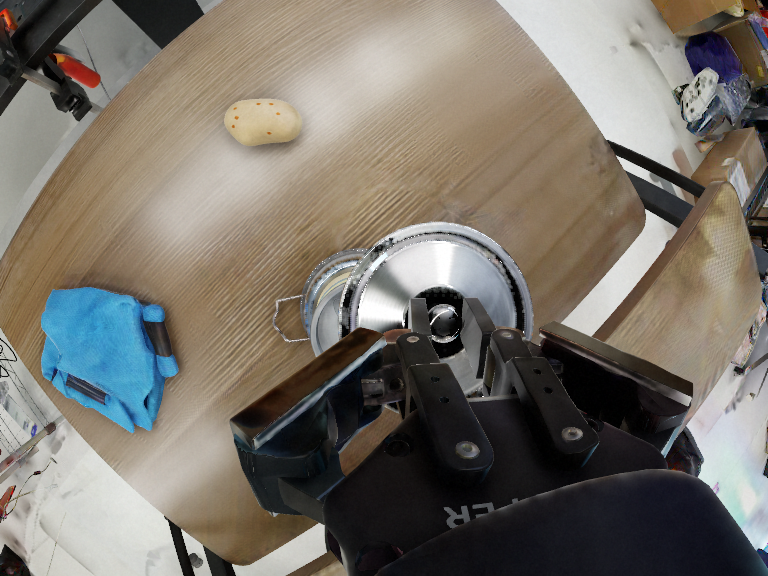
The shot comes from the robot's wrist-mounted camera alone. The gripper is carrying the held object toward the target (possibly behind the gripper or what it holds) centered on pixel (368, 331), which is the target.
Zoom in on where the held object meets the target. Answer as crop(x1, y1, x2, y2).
crop(230, 110, 620, 500)
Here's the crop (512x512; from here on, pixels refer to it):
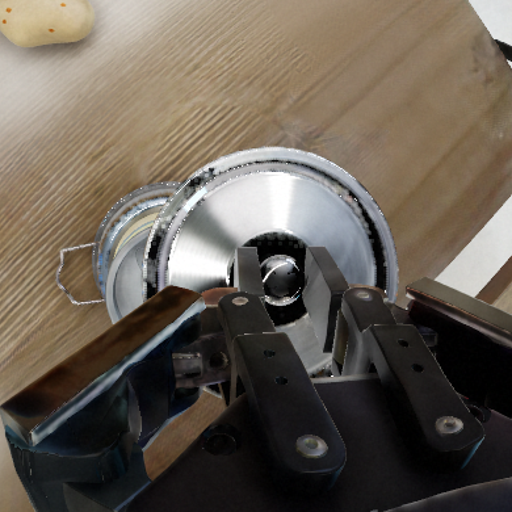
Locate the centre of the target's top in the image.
(181, 290)
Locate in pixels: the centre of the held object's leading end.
(274, 278)
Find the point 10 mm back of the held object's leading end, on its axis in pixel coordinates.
(279, 279)
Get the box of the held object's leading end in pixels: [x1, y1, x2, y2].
[161, 166, 378, 386]
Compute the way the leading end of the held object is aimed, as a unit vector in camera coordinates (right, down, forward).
[-0.03, 0.03, 1.00]
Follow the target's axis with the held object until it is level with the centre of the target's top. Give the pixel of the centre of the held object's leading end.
(249, 257)
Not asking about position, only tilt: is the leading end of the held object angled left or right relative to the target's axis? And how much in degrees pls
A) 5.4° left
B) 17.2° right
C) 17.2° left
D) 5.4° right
D
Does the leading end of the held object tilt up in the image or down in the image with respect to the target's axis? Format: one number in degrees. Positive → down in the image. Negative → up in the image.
+10.2
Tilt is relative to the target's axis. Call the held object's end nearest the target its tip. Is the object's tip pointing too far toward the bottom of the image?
Yes
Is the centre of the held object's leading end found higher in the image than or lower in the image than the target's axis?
Higher
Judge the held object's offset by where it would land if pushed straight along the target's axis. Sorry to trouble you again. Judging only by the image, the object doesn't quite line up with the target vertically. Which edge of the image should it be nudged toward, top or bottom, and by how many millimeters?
Bottom, 14.2 mm
